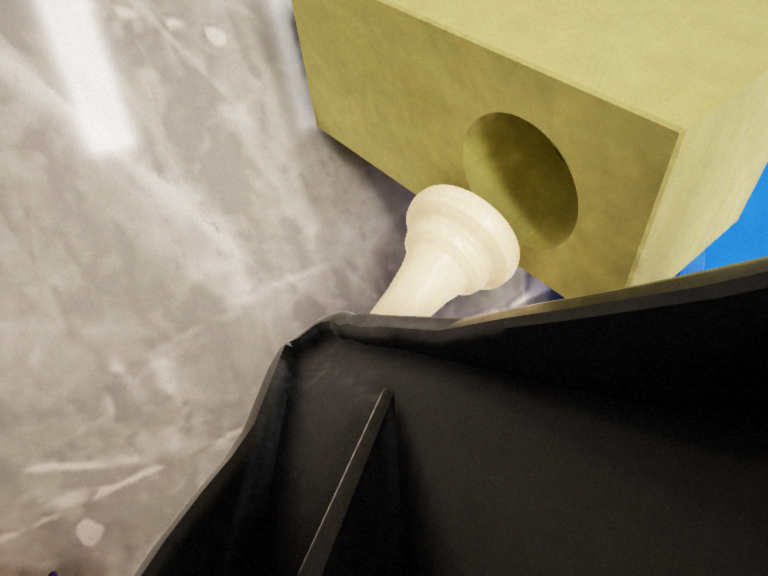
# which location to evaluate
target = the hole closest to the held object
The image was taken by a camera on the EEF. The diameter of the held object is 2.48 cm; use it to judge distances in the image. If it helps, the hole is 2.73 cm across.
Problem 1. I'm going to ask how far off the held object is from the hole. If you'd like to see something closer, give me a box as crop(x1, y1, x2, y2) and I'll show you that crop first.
crop(330, 60, 650, 380)
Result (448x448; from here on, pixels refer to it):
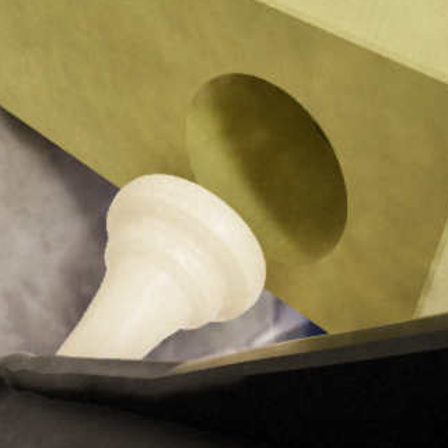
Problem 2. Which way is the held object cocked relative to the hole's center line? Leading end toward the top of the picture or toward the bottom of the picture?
Up
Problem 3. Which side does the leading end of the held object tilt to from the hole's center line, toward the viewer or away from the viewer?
Away
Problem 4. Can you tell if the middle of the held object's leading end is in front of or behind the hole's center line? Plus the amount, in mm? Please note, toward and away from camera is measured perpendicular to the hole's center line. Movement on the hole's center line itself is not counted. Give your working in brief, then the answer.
Leading end at [192, 240], hole at [260, 173]
Gap along the axis ≈ 6.1 mm
Pushed straight in, it lands at [221, 219]
Its miss has a component of 57.2 px away from the viewer
Scale that way ≈ 4.36 px/mm
Offset = 57.2 / 4.36 = 13.1 mm
Answer: Behind, 13.1 mm
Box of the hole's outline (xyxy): [186, 73, 347, 264]
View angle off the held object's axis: 57°
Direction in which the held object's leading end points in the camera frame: [0.60, -0.69, 0.40]
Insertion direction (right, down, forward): [0.77, -0.52, 0.37]
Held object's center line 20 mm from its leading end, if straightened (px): [85, 313]
